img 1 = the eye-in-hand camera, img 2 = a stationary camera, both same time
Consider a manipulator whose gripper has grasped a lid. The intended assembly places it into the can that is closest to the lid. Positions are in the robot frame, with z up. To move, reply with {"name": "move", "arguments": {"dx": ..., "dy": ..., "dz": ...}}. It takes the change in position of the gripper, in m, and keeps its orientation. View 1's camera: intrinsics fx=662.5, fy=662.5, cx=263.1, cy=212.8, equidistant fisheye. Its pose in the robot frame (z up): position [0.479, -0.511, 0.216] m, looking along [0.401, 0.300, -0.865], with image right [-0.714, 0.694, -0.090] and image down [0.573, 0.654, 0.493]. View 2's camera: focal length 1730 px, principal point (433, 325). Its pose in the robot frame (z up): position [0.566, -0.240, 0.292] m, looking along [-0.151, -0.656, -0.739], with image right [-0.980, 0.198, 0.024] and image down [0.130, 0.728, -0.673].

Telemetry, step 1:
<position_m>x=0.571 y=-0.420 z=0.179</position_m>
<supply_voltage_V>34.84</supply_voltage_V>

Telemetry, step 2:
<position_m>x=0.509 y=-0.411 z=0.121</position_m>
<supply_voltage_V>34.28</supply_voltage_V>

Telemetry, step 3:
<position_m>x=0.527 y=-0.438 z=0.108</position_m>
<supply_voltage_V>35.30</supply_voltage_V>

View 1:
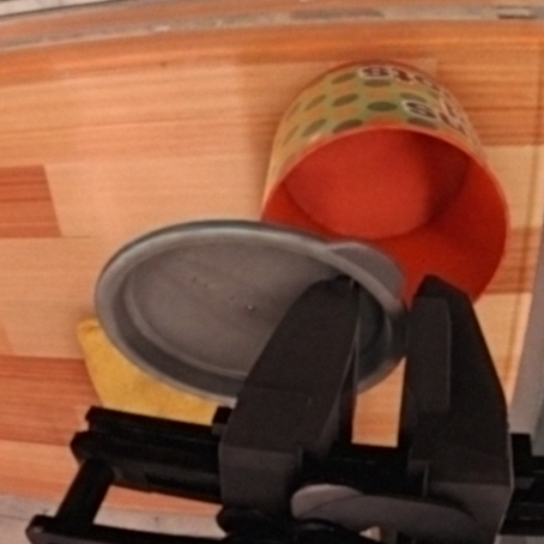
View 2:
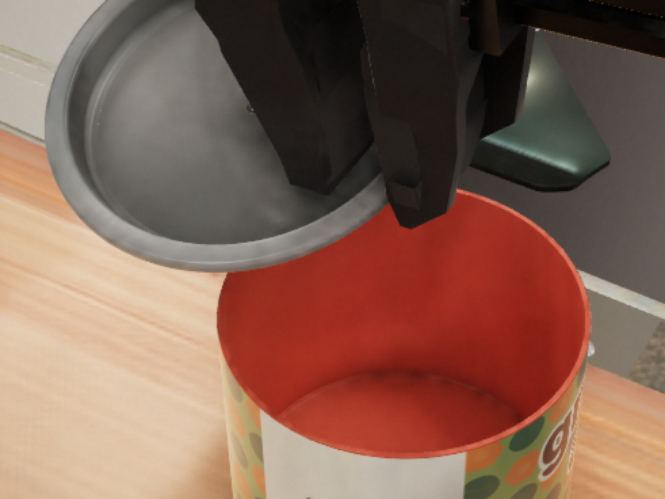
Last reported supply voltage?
35.30 V
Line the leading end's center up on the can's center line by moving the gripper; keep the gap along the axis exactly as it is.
{"name": "move", "arguments": {"dx": -0.022, "dy": 0.021, "dz": 0.000}}
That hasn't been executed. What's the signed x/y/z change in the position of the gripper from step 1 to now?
x=-0.044 y=-0.018 z=-0.071
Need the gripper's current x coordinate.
0.527 m
